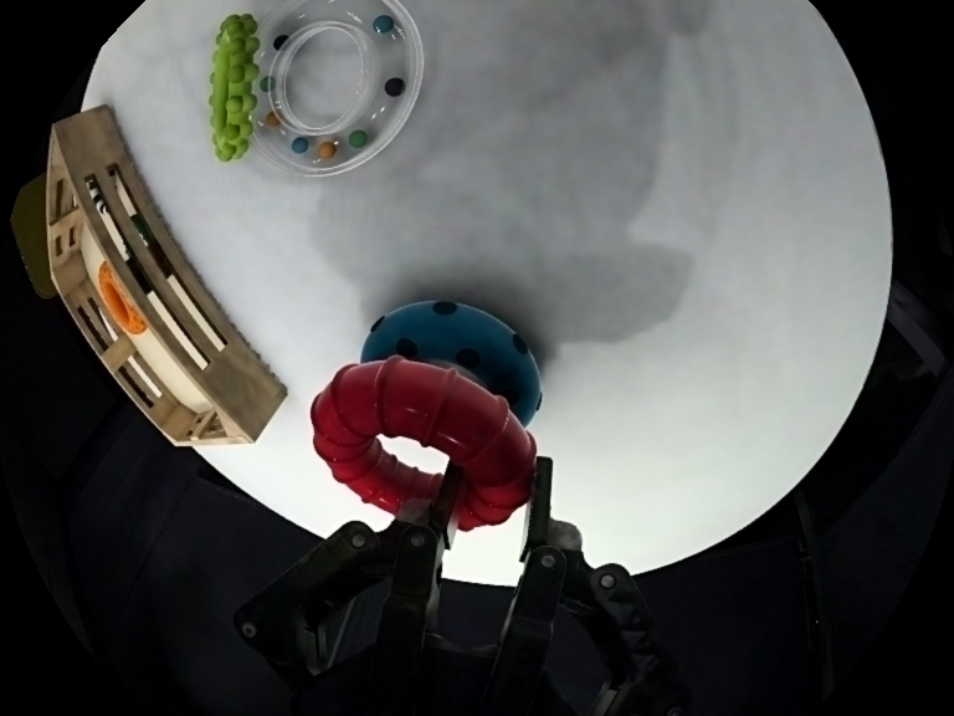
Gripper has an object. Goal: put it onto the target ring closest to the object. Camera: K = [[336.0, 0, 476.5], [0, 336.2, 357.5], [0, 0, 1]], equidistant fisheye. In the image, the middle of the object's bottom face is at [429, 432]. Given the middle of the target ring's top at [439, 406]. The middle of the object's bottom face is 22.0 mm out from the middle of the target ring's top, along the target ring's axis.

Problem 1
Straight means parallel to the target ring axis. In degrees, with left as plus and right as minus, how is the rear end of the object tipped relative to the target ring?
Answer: +2°

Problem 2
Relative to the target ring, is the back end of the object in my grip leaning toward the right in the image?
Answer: No

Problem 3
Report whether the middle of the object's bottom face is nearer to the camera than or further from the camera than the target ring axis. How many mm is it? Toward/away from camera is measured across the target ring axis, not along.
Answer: 7.7 mm nearer

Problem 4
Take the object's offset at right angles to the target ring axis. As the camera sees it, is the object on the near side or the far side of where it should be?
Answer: the near side

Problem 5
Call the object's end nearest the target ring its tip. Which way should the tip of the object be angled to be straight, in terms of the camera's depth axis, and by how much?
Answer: Toward the camera, 3°

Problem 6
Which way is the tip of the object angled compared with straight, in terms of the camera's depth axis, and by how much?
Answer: Away from the camera, 3°
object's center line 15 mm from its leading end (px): [418, 459]
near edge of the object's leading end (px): [453, 366]
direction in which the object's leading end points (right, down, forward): [0.20, -0.59, 0.78]
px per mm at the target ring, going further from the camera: 1.2
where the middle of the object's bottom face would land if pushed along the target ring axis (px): [442, 396]
